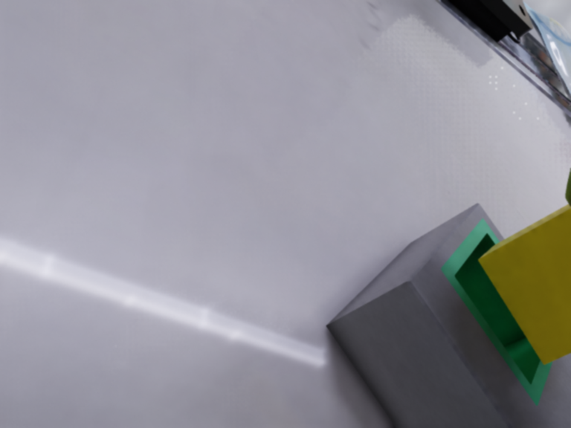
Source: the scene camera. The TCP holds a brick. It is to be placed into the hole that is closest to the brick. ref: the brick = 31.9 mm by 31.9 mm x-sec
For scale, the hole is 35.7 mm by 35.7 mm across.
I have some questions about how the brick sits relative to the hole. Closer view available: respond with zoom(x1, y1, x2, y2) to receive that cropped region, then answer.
zoom(271, 128, 571, 428)
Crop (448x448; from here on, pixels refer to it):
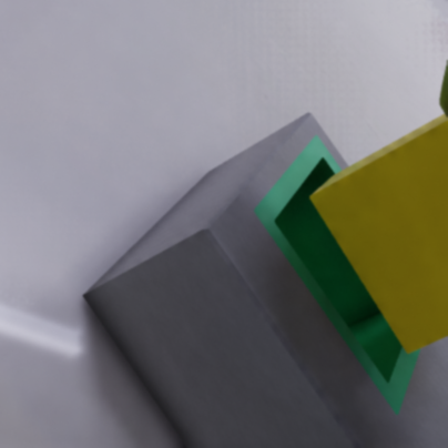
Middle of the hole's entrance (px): (352,261)
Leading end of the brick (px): (366,256)
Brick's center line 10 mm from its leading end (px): (414,232)
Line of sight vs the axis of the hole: 66°
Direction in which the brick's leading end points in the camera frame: [-0.75, 0.51, 0.41]
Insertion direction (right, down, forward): [-0.65, 0.48, 0.59]
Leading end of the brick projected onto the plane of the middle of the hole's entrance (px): (350,264)
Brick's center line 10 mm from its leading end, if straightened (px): (412,235)

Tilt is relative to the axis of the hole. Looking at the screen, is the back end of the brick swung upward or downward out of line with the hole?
upward

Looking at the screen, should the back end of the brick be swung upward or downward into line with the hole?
downward

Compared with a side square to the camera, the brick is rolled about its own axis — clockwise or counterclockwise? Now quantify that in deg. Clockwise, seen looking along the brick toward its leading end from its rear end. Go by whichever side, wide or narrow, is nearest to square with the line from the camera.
7° counterclockwise

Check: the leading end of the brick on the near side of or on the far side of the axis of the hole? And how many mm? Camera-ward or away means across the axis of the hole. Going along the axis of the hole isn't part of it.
2 mm to the near side

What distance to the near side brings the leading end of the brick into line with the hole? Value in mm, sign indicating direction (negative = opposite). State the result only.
-2

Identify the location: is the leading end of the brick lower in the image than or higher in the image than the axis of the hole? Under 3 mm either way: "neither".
neither

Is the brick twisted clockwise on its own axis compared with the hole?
Yes

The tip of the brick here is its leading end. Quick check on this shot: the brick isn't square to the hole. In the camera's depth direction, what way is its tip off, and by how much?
Toward the camera, 12°

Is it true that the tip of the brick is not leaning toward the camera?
No
